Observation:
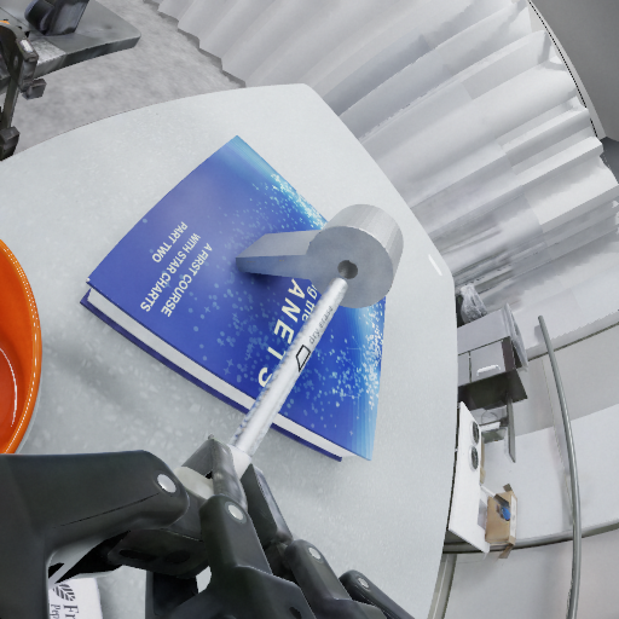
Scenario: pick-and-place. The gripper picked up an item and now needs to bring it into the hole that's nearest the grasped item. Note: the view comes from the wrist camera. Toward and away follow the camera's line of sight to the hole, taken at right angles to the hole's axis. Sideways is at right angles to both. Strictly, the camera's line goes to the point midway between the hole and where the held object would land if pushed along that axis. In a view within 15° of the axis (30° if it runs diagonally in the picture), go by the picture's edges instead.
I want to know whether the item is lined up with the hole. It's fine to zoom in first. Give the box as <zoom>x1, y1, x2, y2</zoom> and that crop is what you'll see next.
<zoom>270, 240, 400, 370</zoom>
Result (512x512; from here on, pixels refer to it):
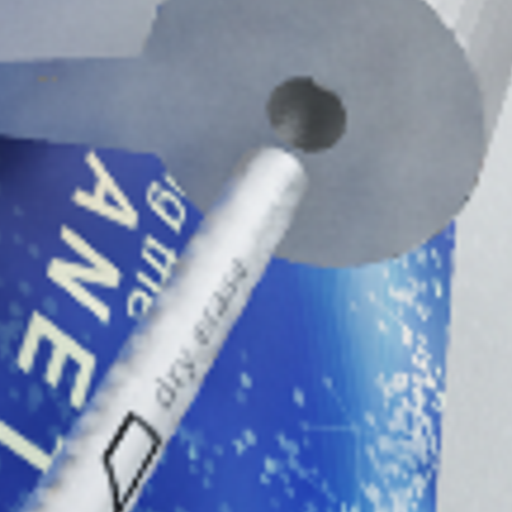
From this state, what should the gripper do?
Tilt the item's rear end 9° nearer to the camera, pivoting on its leading end. Then push it straight in.
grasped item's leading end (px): x=274, y=173
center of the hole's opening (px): x=306, y=115
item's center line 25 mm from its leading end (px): x=200, y=299
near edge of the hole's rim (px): x=324, y=84
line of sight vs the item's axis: 44°
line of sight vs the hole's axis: 32°
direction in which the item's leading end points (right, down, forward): [0.42, -0.65, 0.64]
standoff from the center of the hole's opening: 15.6 mm
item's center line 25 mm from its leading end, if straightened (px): x=211, y=279
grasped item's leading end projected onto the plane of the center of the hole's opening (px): x=307, y=119
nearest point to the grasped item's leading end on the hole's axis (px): x=273, y=168
